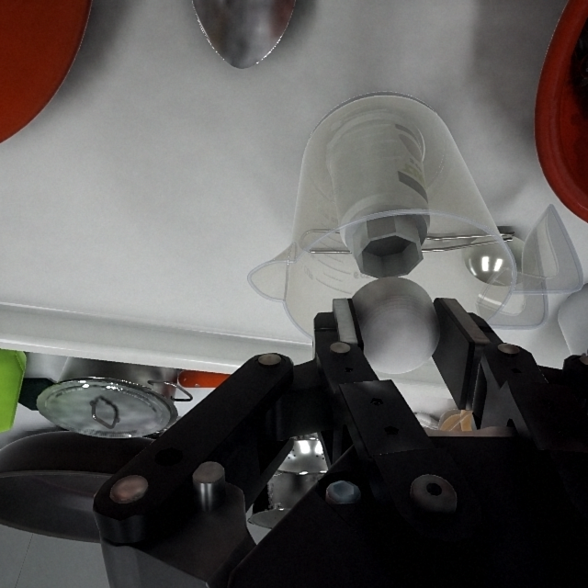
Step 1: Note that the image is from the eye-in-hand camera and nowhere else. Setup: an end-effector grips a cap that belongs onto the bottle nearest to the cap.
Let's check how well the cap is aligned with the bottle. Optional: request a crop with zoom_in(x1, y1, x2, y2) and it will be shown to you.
zoom_in(260, 210, 470, 420)
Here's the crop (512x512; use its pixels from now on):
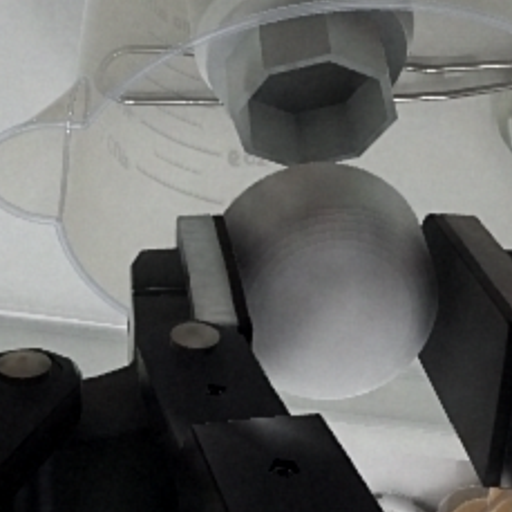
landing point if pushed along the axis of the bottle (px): (298,136)
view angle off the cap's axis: 26°
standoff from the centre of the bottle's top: 25.5 mm
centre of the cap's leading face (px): (315,266)

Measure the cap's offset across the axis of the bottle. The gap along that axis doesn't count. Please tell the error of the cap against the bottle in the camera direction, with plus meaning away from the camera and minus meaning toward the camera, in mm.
+4.5 mm

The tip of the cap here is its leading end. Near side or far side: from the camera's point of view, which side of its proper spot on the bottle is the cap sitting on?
Far side

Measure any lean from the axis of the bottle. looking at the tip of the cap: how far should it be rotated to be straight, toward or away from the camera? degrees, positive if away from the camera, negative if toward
-29°

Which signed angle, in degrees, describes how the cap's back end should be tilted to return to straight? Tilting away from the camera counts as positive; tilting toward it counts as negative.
+29°
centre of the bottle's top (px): (313,115)
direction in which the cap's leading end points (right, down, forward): [0.01, -0.36, 0.93]
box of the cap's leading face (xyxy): [204, 162, 425, 364]
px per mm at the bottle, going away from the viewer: 4.3
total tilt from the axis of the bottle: 30°
